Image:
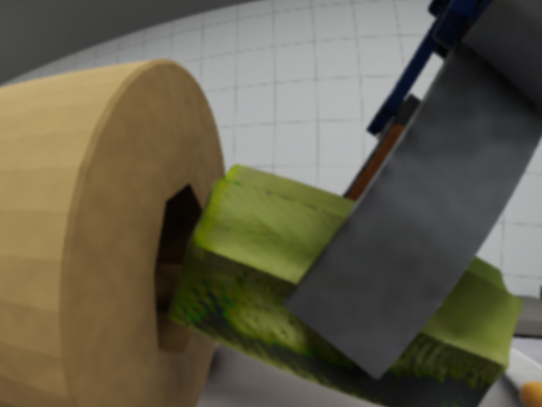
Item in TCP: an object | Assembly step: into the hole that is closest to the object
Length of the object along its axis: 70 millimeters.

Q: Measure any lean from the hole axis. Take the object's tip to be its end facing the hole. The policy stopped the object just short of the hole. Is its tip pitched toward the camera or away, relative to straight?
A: Its tip is pitched toward the camera.
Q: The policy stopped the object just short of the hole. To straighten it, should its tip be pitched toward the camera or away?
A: Its tip should be pitched away from the camera.
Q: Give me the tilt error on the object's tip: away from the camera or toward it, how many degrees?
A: Toward the camera, 6°
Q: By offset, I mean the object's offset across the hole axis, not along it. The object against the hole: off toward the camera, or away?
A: toward the camera
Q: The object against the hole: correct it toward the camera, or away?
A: away
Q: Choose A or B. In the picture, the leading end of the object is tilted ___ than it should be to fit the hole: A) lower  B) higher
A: B
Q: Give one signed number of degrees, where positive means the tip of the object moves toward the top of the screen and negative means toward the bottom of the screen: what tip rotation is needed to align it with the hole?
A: -16
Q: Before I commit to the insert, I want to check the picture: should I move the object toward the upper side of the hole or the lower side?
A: Move it toward the lower side in the picture.
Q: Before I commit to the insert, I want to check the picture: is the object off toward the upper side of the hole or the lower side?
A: It's off toward the upper side in the picture.
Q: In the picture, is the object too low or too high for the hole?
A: It's too high in the picture.
